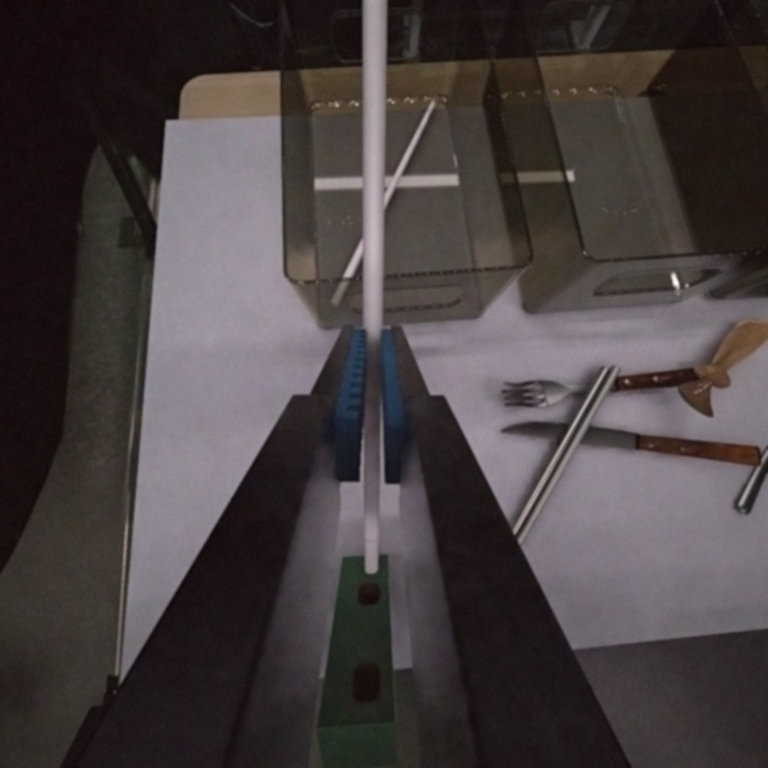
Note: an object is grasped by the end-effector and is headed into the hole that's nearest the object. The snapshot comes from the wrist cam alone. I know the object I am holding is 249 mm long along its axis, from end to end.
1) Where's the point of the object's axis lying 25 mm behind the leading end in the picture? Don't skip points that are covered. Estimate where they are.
(371, 536)
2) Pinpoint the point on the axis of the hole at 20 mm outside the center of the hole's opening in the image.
(366, 565)
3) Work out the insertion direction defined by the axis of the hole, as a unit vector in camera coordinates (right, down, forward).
[0.05, 0.97, 0.24]
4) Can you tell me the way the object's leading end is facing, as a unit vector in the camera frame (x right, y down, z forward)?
[-0.02, 0.91, 0.42]
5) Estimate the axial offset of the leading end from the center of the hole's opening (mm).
20.0
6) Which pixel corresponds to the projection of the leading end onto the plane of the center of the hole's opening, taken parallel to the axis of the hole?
(373, 596)
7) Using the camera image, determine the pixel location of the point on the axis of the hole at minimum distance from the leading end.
(366, 564)
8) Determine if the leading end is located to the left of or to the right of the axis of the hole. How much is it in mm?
2.3 mm right
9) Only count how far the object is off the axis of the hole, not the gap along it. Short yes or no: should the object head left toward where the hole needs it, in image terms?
Yes
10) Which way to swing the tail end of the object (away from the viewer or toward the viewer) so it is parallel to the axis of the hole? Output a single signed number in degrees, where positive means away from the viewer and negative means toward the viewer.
11
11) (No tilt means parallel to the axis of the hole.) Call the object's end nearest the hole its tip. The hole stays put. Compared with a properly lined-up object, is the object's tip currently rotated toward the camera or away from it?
The tip is rotated 11° away from the camera.
